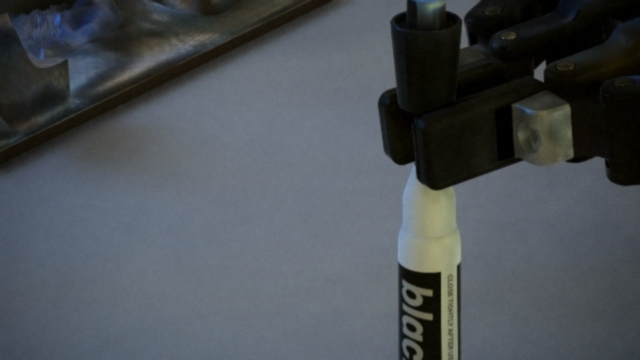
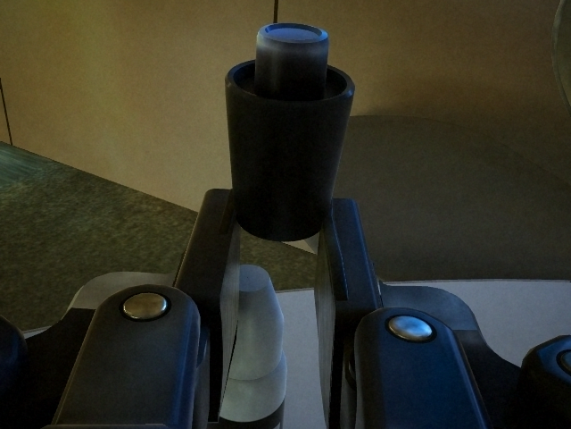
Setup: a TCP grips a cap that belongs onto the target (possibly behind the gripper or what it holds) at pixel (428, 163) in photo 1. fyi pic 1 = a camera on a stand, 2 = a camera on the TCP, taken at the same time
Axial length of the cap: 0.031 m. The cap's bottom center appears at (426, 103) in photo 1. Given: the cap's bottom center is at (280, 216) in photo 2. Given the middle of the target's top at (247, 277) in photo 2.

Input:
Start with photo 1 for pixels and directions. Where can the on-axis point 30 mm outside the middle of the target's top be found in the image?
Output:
(428, 59)

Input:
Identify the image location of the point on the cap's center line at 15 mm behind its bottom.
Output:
(426, 51)

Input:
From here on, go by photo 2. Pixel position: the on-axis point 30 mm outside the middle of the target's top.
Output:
(253, 125)

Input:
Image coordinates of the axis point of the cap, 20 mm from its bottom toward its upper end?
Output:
(288, 102)

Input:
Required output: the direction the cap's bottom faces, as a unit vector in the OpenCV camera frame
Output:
[-0.06, 0.84, 0.53]

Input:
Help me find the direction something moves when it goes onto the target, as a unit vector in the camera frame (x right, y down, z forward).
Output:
[-0.06, 0.85, 0.53]

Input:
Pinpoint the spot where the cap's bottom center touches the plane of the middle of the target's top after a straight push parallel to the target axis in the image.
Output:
(275, 287)

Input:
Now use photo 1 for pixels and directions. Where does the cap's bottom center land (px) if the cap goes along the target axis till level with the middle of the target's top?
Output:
(426, 155)

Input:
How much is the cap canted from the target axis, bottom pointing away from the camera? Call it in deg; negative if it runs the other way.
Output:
0

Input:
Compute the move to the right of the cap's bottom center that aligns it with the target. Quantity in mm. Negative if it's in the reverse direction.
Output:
+0.5

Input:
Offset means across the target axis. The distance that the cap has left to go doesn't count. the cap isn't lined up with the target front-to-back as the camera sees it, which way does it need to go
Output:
forward, toward the camera

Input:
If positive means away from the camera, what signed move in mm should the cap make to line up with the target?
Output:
-5.7 mm

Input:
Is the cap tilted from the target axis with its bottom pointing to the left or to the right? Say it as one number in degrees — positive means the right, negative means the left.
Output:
0
